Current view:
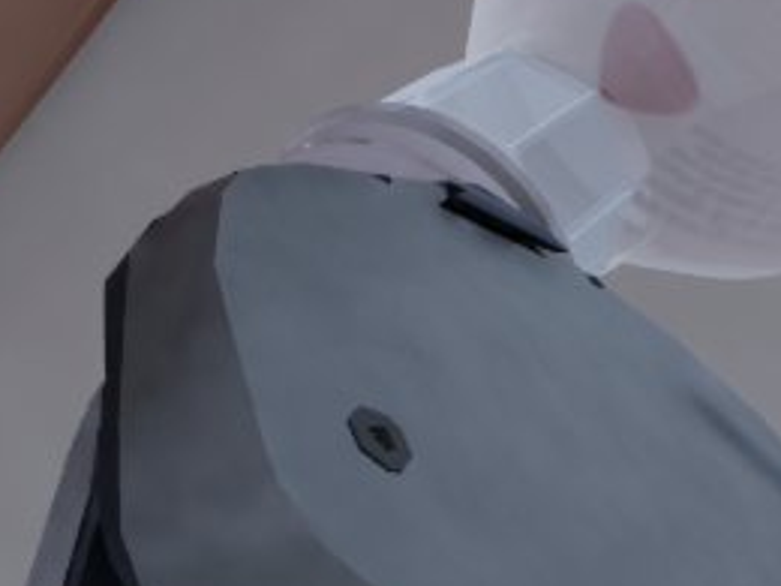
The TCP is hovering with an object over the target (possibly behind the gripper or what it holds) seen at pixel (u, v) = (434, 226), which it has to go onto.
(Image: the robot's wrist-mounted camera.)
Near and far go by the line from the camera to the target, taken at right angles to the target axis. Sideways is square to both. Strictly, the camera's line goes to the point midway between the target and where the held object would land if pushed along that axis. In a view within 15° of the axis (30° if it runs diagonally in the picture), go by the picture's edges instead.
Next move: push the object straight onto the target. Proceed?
No. Swing the object's rear end 8° up in the image, pivoting on its leading end. Shift the object 1.9 mm up in the image and 1.5 mm toward the camera. Then push it straight on.

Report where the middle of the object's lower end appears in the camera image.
(417, 262)

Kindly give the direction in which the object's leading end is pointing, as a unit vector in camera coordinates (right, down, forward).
[0.45, -0.30, 0.84]

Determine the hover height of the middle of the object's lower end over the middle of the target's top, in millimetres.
3.1 mm

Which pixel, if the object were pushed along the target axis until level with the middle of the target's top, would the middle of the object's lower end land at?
(435, 249)
